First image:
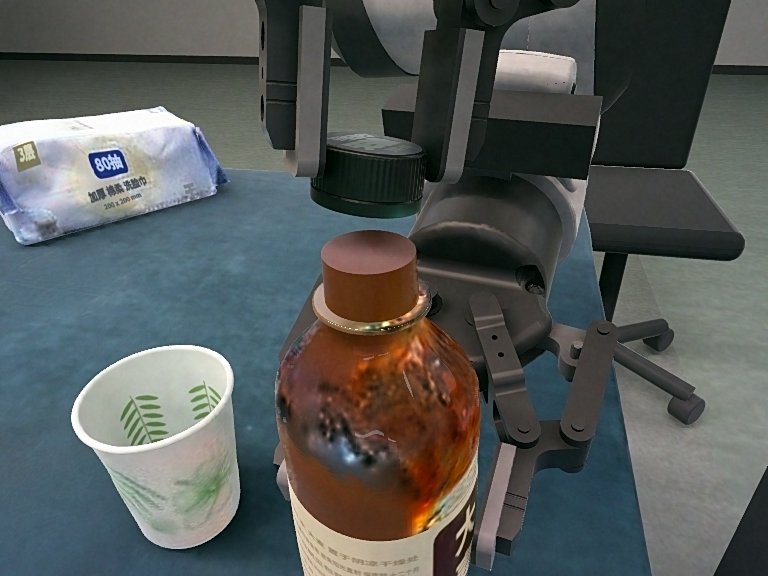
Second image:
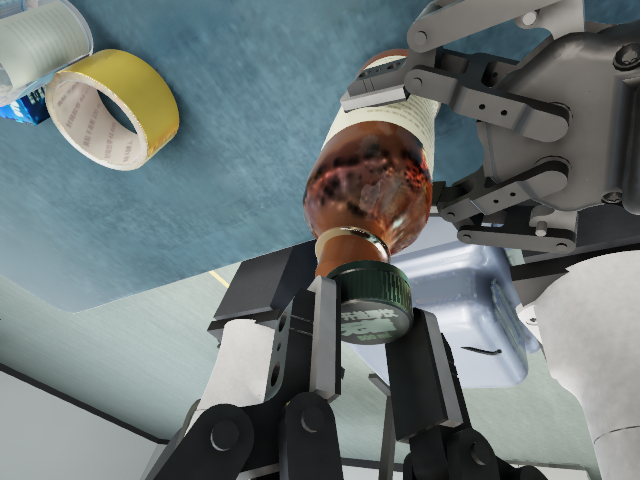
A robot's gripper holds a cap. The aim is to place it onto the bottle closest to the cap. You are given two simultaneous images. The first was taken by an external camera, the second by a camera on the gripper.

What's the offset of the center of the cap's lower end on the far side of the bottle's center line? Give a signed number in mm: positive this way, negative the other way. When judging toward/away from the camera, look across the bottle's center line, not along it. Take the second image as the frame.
-11
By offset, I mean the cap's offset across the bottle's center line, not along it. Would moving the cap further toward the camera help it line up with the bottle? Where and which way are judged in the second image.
No
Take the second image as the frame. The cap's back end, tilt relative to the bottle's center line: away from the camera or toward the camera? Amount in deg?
0°
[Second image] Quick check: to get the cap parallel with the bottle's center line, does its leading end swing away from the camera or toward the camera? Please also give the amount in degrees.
0°
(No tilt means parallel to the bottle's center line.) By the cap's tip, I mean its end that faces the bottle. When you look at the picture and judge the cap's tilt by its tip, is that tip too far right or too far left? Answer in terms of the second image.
The tip is too far left.
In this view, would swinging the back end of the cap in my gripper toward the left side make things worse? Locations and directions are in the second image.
No
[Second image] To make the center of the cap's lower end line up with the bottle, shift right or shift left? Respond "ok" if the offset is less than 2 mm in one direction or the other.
left
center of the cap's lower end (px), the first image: (365, 201)
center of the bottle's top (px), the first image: (368, 250)
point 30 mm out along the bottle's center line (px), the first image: (365, 136)
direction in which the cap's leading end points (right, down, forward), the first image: [-0.12, 0.90, 0.41]
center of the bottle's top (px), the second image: (345, 281)
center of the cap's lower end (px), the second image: (365, 286)
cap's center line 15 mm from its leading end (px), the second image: (367, 323)
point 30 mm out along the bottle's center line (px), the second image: (329, 349)
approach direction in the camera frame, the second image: [0.23, -0.71, 0.67]
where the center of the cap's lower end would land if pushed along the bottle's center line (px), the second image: (369, 269)
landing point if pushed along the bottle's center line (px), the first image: (366, 228)
